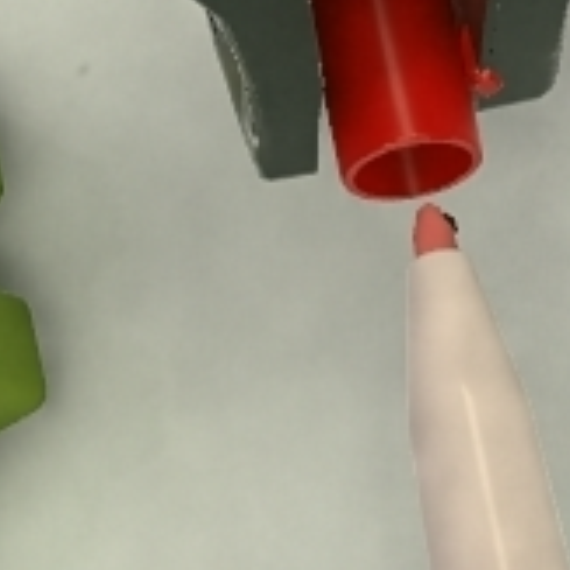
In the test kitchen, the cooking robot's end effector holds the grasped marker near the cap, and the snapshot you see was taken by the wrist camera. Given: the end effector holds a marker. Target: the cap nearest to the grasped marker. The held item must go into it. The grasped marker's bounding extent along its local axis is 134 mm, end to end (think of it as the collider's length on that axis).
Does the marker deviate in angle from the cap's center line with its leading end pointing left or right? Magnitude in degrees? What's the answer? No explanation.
Right, 1°
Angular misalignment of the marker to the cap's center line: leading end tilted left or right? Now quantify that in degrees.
Right, 1°
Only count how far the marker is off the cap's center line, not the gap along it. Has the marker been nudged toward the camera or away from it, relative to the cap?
Toward it
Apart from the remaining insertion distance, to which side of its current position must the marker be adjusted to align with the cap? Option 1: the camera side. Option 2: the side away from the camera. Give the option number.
2
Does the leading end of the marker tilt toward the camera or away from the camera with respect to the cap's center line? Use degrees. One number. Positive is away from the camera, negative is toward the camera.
1
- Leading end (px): (428, 205)
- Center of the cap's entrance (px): (413, 170)
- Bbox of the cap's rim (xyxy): [353, 142, 473, 197]
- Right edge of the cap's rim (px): (473, 157)
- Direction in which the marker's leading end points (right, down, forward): [-0.17, -0.86, 0.49]
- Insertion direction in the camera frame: [-0.18, -0.87, 0.47]
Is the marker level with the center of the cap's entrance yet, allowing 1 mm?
No
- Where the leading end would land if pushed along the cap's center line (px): (412, 130)
